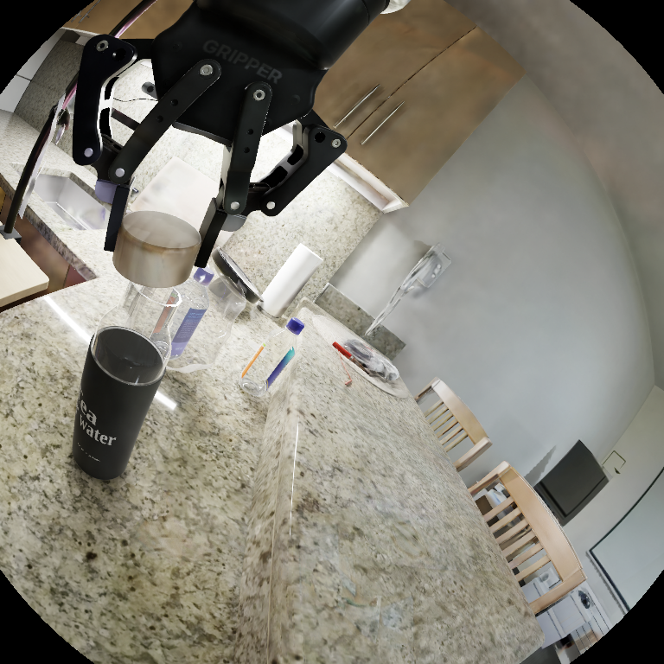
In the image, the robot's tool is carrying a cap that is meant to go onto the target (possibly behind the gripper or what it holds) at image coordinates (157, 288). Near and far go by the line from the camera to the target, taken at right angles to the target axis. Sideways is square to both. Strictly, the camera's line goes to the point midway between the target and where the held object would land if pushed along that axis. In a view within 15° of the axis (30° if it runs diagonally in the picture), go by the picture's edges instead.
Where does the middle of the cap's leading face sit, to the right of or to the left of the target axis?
Left
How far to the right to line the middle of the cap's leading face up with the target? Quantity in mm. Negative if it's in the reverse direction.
+11
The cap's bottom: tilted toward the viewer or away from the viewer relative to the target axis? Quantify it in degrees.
Away, 10.6 degrees
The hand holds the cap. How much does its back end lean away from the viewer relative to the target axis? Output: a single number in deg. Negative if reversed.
-10.6
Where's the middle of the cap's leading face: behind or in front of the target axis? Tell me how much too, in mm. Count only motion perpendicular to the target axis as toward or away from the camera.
In front, 36 mm
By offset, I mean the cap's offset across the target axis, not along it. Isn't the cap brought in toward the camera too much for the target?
Yes
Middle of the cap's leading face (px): (152, 263)
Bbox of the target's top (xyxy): [131, 272, 181, 306]
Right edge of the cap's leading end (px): (190, 275)
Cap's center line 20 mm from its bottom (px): (160, 232)
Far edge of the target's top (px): (161, 278)
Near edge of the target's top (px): (151, 301)
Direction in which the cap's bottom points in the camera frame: [-0.52, 0.72, 0.46]
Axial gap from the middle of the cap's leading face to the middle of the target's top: 29 mm
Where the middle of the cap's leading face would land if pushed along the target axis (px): (133, 303)
